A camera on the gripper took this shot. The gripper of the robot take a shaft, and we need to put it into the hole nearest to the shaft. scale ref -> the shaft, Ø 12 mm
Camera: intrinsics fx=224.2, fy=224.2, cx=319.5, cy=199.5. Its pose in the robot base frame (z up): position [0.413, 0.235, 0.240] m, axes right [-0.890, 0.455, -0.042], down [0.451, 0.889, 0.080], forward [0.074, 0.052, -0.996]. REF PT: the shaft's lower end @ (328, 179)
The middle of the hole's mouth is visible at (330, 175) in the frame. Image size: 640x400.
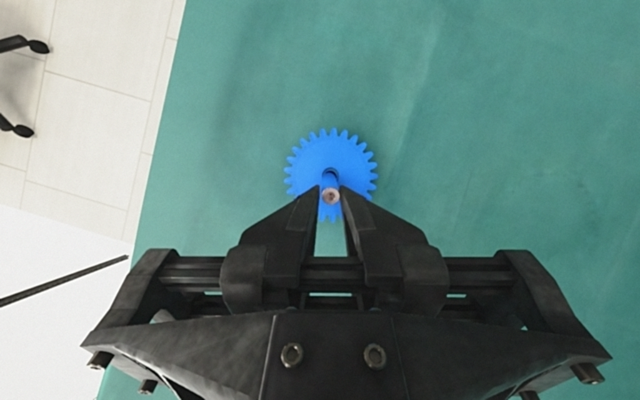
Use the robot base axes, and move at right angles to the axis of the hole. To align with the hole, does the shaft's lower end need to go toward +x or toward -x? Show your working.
Move to the right ≈ 1.4 mm, along [-0.89, 0.46, 0.00]
Move toward the bottom of the picture ≈ -3.1 mm, along [0.46, 0.89, 0.00]
x: 1.4 × -0.89 + -3.1 × 0.46 = -2.7 mm
=> -x
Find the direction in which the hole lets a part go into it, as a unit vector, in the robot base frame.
[0.00, 0.00, -1.00]
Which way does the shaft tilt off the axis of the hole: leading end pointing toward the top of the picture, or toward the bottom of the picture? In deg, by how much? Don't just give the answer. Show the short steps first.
Leading end at (328, 179)
50 mm back along its center line: (330, 196)
If it were straight, that would be at (328, 178)
The difference has a component of 17.8 px toward the bottom of the picture
At about 1.58 px/mm, that's 17.8 / 1.58 = 11.3 mm
Its back end leans asin(11.3 / 50) = 13° that way, so its leading end points toward the top of the picture
=> up, 13 degrees
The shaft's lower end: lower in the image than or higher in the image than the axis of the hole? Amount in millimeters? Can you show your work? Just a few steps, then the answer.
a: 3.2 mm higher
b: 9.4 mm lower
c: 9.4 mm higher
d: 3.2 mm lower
Leading end at (328, 179), hole at (330, 175)
Gap along the axis ≈ 2.1 mm
Pushed straight in, it lands at (328, 179)
Its miss has a component of 3.7 px toward the bottom of the picture
Scale that way ≈ 1.17 px/mm
Offset = 3.7 / 1.17 = 3.2 mm
=> d
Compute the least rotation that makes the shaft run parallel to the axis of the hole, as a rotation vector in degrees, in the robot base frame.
[12, -4, 0]
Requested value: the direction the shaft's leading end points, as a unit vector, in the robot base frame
[-0.08, -0.21, -0.97]
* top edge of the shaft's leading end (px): (328, 172)
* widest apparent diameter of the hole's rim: 16 px
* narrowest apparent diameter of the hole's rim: 16 px
